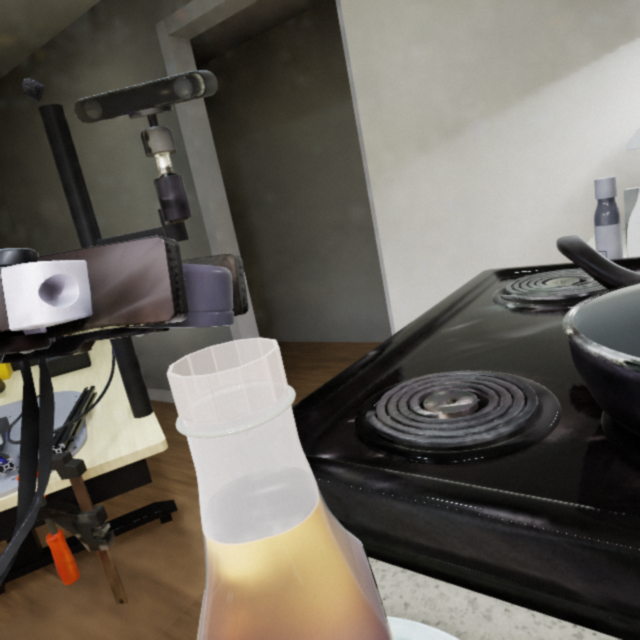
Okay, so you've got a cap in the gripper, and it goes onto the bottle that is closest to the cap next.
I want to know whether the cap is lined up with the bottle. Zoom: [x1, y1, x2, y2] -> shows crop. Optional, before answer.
[0, 160, 350, 510]
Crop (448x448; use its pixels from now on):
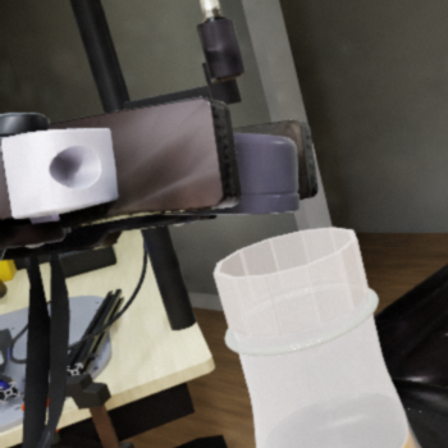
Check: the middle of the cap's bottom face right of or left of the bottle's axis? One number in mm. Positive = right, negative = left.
-14
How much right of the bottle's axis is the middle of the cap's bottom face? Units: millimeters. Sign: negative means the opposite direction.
-14
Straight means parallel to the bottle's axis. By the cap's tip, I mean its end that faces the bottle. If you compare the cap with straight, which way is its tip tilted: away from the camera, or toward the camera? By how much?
Toward the camera, 6 degrees
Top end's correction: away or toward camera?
toward
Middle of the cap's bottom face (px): [213, 209]
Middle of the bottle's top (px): [286, 250]
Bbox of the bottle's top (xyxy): [214, 227, 356, 279]
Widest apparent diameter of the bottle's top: 146 px
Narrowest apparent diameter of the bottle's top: 37 px
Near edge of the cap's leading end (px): [213, 215]
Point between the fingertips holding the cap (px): [279, 153]
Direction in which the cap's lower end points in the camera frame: [-0.02, 1.00, 0.05]
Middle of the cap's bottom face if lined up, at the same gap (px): [272, 197]
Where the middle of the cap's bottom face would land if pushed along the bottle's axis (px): [228, 262]
